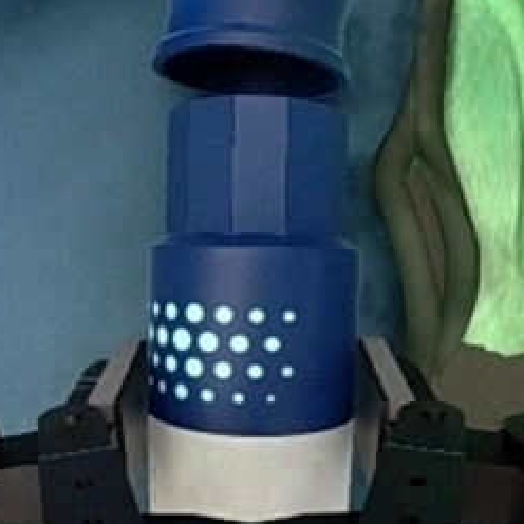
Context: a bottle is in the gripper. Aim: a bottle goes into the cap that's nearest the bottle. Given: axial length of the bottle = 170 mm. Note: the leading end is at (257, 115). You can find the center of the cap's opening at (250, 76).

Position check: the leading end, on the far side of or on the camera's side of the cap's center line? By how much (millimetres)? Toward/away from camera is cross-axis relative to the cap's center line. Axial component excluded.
5 mm to the camera's side
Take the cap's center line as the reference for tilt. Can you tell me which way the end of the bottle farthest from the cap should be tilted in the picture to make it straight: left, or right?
Left
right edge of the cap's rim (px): (338, 87)
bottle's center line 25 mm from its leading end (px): (255, 221)
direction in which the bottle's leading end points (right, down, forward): [0.02, -0.99, -0.15]
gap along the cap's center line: 11 mm
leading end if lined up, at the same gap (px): (245, 119)
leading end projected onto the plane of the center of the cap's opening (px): (261, 72)
